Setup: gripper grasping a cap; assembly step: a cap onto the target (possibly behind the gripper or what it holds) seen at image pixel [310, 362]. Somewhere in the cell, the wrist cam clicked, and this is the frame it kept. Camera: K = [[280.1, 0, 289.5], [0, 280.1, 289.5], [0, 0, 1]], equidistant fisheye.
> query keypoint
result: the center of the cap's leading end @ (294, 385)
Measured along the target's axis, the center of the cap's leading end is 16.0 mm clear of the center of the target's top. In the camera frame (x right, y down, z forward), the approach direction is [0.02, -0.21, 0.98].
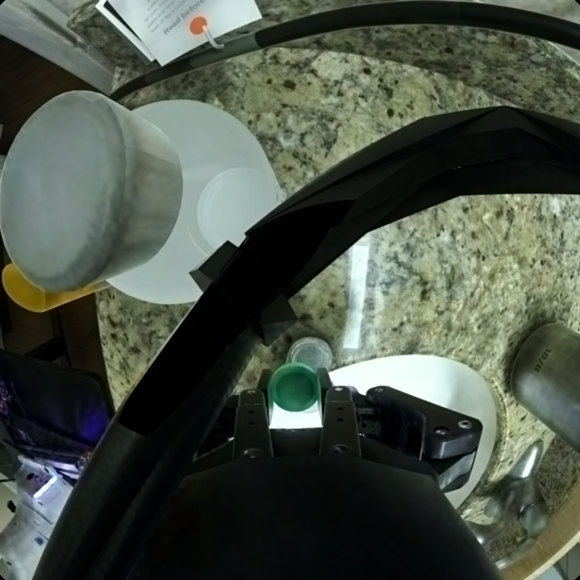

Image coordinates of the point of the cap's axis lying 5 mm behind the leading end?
(295, 387)

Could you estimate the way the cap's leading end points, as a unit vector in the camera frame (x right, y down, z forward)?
[0.01, -0.02, 1.00]

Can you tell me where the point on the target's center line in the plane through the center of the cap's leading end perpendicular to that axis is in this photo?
(311, 373)

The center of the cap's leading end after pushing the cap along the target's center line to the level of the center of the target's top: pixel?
(295, 372)

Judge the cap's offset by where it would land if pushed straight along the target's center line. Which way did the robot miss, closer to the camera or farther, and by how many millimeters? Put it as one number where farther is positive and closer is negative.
+8 mm

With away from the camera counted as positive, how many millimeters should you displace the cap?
-8 mm

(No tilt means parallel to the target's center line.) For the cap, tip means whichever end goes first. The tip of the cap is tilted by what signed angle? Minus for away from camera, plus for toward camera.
-11°

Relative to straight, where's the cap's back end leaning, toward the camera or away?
It's leaning toward the camera.
